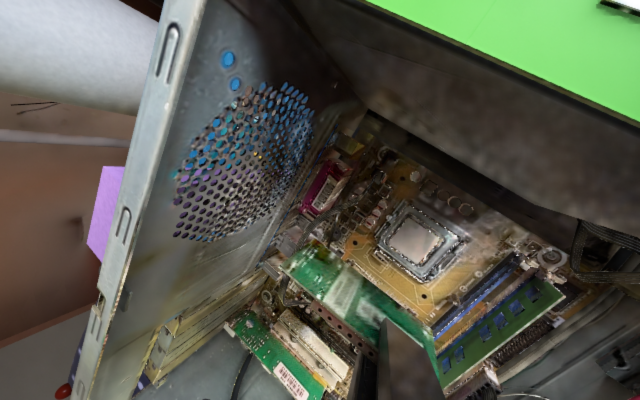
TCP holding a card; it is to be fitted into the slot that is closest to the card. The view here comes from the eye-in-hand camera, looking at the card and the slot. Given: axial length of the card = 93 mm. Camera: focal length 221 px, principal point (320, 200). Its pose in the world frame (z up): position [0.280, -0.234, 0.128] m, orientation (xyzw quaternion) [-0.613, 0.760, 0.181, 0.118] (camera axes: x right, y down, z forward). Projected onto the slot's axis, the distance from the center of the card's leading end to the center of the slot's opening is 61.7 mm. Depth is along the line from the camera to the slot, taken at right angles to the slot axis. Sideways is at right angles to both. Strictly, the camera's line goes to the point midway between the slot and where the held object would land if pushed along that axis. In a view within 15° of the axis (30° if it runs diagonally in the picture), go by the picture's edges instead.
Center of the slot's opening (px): (228, 201)
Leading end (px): (296, 254)
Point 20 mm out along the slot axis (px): (248, 218)
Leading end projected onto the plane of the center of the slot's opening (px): (230, 197)

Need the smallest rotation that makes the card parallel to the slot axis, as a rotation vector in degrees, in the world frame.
[-2, 2, 0]

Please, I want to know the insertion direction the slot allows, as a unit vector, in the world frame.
[0.72, 0.69, 0.00]

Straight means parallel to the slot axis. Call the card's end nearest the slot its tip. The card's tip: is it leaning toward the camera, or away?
toward

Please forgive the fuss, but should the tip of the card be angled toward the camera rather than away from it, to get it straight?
No

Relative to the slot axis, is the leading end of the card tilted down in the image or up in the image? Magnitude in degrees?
1 degree down
